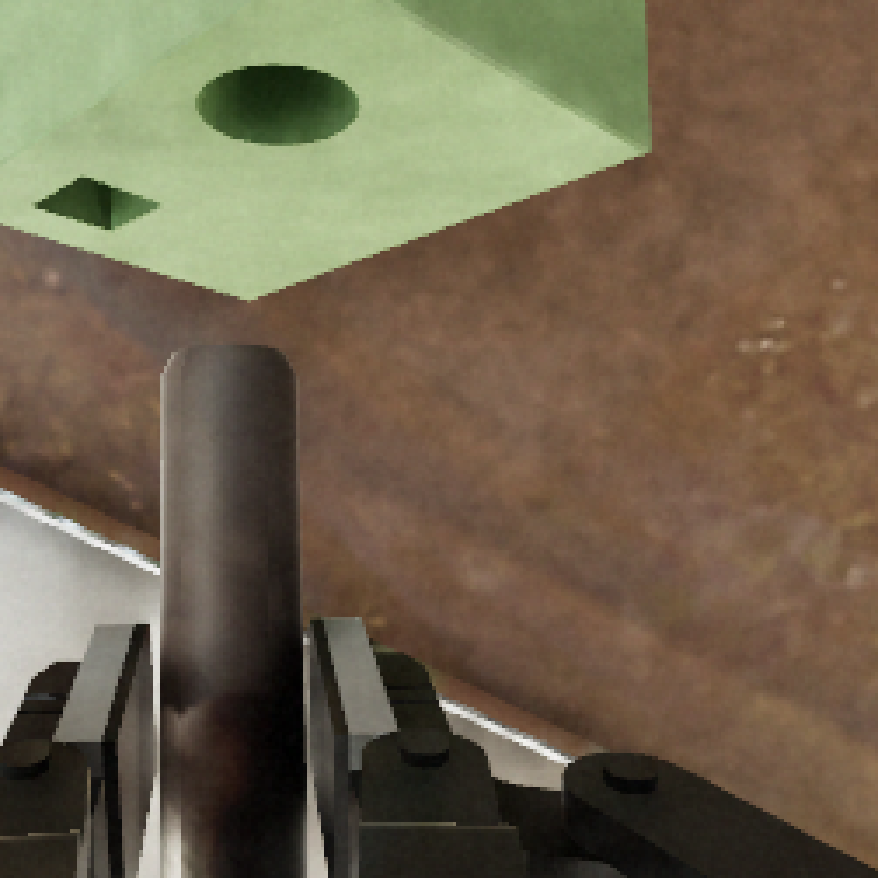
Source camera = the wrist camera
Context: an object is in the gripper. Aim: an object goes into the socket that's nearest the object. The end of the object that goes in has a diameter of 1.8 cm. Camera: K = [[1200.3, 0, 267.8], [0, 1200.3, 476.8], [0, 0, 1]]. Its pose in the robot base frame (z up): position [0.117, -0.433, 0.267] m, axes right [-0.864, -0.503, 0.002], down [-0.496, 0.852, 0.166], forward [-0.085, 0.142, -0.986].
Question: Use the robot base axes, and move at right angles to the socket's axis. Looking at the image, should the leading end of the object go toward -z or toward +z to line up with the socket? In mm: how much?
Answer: +z, 9.5 mm
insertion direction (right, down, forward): [0.02, -0.98, 0.19]
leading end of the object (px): [228, 355]
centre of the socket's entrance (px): [277, 107]
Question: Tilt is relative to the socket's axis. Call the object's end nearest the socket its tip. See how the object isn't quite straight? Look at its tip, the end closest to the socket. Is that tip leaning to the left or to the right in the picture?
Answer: Left
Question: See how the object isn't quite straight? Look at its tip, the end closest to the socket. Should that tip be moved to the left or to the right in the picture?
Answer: Right
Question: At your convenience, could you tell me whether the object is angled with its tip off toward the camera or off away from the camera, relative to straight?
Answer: Toward
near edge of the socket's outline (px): [280, 64]
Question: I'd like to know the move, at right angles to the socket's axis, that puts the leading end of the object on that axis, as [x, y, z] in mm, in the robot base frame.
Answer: [-3.2, -5.8, 9.5]
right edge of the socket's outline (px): [360, 110]
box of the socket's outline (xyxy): [196, 64, 359, 145]
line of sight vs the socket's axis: 62°
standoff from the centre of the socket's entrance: 30.0 mm
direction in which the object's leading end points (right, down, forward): [-0.01, -0.99, 0.11]
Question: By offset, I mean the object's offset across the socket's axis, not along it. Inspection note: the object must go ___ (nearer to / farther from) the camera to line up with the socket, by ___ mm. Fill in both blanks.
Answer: Nearer to, 10.3 mm
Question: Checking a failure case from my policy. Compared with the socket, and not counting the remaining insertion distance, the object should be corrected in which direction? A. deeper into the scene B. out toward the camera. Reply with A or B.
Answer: B
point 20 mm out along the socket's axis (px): [274, 255]
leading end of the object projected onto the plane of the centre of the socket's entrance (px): [235, 143]
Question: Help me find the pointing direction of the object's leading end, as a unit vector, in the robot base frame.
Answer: [0.49, -0.83, -0.27]
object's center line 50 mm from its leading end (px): [232, 743]
